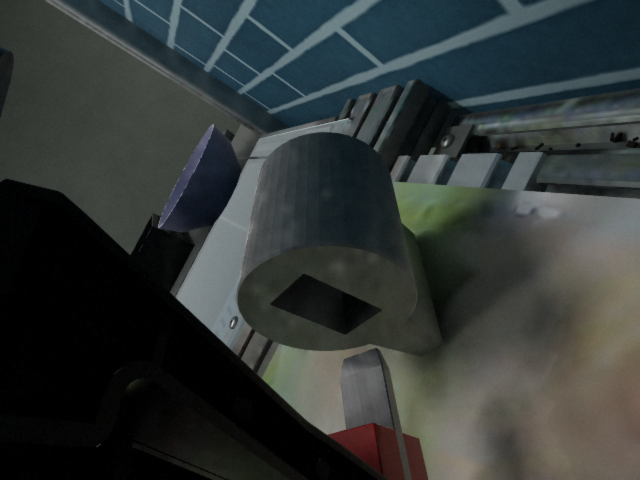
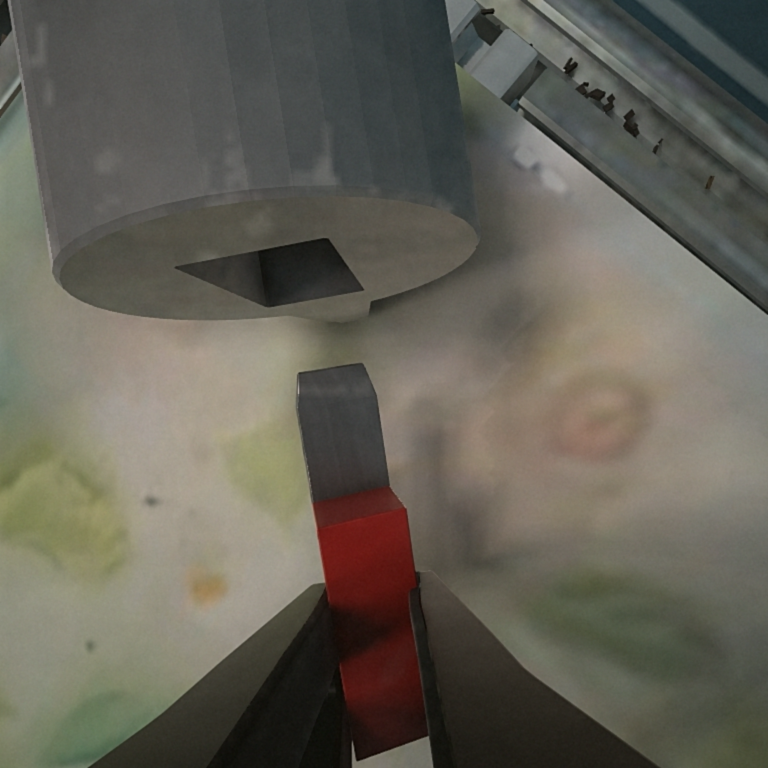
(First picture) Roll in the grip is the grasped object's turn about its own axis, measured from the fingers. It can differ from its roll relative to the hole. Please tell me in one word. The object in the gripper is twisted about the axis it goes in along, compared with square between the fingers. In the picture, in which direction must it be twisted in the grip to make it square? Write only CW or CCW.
CCW

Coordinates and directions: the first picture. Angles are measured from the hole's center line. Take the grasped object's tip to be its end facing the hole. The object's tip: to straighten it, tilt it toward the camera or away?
Away, by 6°.

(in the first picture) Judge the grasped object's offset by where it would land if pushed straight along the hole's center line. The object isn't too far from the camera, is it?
Yes, it is.

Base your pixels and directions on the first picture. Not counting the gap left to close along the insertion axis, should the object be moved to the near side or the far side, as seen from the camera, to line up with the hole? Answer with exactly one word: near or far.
near

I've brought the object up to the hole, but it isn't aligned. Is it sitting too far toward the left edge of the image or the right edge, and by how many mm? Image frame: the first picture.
The right edge, 8.2 mm

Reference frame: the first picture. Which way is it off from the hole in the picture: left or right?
Right

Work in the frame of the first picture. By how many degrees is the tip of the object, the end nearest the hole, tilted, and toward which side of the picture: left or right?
4° to the left

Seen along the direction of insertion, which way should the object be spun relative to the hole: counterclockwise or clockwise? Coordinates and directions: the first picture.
It should be spun counterclockwise.
